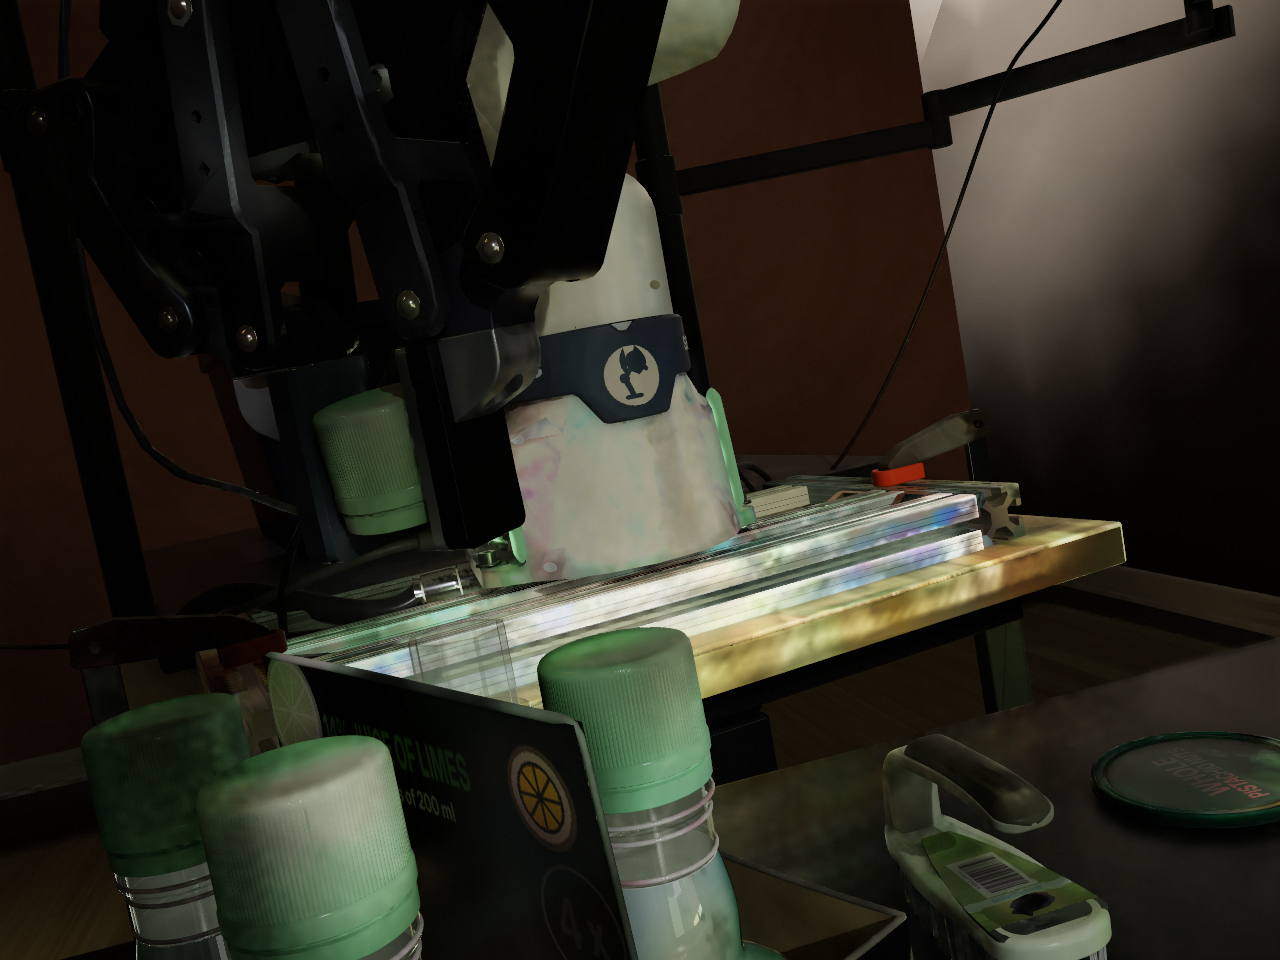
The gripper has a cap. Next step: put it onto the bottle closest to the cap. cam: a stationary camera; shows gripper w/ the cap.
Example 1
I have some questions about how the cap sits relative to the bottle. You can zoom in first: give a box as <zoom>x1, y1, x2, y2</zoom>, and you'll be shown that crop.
<zoom>200, 360, 630, 790</zoom>
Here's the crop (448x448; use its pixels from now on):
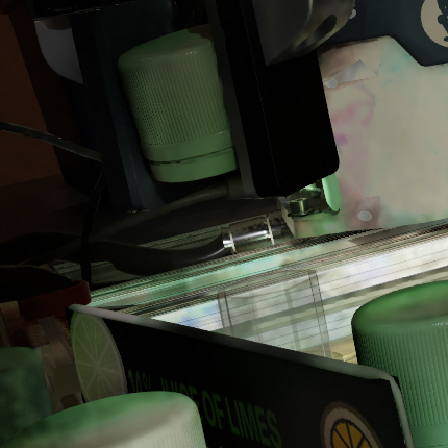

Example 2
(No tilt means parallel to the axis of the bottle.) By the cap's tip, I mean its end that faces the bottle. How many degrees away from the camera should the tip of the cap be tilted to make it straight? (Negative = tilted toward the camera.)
-8.8°

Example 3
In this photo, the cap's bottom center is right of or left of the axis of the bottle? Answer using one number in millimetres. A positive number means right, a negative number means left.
-3.7

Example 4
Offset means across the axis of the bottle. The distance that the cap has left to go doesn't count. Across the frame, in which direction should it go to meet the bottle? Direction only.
right

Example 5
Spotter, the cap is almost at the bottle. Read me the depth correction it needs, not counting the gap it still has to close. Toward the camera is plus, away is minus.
-8.3 mm

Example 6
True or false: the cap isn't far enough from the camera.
True

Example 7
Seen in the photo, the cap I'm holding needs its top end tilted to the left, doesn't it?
No

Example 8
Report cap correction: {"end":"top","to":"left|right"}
{"end":"top","to":"right"}
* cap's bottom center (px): (221, 156)
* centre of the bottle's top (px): (267, 283)
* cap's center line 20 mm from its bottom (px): (188, 53)
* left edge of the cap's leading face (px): (154, 176)
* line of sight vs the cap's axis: 75.9 degrees
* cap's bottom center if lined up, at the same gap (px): (240, 148)
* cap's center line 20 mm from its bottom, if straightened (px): (199, 49)
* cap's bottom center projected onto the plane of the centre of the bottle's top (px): (249, 296)
